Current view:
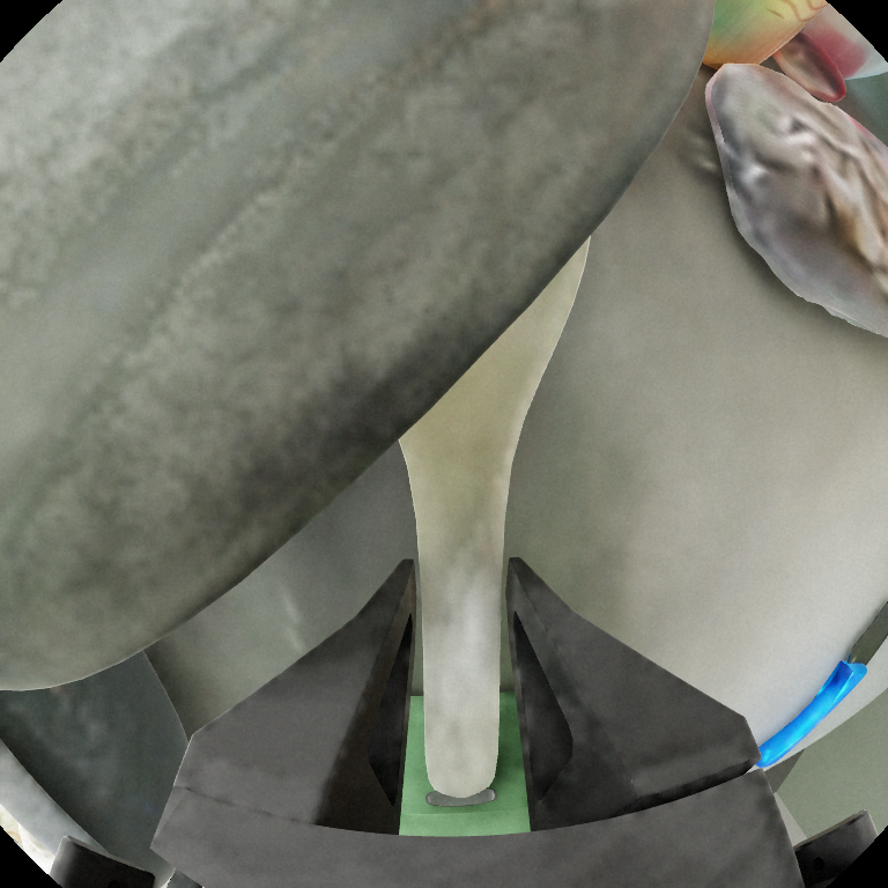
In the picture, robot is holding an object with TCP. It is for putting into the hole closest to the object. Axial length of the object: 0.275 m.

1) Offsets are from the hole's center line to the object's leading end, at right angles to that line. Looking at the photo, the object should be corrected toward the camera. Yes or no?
Yes
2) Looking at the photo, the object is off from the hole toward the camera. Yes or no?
No
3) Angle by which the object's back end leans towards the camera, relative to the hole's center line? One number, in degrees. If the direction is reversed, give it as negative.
-1
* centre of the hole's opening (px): [461, 797]
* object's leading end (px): [461, 790]
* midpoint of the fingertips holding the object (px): [461, 575]
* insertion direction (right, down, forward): [0.03, 0.99, 0.16]
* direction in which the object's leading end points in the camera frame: [0.02, 0.99, 0.15]
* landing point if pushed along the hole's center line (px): [461, 794]
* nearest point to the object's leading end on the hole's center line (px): [461, 793]
